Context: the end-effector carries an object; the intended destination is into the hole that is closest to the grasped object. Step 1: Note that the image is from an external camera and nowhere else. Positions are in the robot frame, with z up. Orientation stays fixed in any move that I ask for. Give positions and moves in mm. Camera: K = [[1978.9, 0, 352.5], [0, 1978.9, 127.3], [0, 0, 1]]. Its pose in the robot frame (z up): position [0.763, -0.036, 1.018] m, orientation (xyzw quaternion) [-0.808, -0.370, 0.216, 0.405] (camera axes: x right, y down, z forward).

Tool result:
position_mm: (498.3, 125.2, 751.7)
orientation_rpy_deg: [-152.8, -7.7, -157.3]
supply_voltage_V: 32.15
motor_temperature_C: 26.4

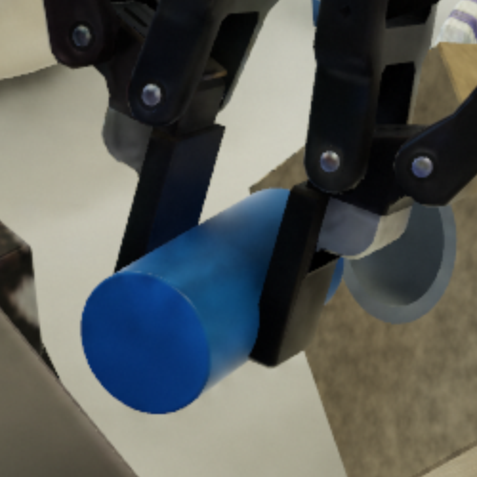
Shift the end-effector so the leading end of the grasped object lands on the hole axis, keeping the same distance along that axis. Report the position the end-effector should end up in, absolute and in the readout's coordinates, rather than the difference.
(498.0, 126.1, 753.5)
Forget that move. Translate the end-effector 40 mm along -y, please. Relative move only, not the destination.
(0.0, -40.0, 0.0)
